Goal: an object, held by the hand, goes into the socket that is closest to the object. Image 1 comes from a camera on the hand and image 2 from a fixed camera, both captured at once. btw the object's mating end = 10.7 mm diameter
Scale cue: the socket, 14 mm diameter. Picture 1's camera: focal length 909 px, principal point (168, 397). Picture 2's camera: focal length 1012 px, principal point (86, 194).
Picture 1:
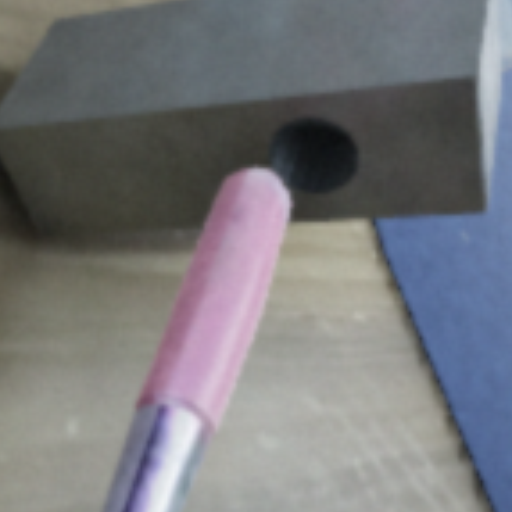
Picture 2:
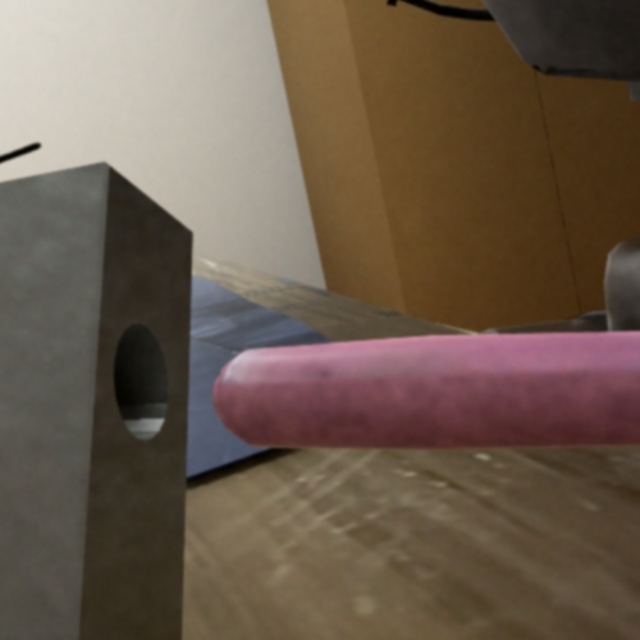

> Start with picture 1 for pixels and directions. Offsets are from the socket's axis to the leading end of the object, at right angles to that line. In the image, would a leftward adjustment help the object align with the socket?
No

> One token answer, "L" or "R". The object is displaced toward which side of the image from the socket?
L

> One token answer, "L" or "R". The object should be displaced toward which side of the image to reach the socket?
R

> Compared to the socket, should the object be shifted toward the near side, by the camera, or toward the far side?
Toward the far side, 3 mm.
